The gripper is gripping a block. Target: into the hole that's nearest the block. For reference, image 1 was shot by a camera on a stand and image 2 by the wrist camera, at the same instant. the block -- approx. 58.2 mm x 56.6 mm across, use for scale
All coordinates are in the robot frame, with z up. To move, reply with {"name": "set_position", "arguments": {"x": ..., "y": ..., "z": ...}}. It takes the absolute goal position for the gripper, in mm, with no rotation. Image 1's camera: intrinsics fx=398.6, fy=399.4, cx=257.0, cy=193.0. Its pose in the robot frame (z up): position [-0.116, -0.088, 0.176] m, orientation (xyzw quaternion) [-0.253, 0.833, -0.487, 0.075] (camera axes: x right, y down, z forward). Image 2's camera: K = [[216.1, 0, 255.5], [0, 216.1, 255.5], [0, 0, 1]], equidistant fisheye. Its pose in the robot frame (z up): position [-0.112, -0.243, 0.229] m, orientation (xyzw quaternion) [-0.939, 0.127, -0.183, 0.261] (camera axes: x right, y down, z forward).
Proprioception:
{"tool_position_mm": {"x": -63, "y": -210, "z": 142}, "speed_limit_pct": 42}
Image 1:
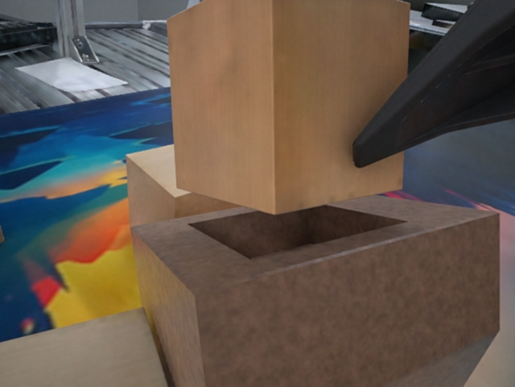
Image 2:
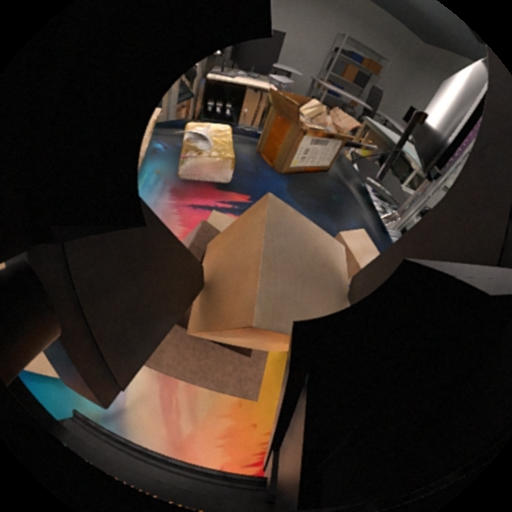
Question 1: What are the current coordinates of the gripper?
{"x": -63, "y": -210, "z": 142}
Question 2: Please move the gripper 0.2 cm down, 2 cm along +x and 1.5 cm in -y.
{"name": "set_position", "arguments": {"x": -43, "y": -225, "z": 140}}
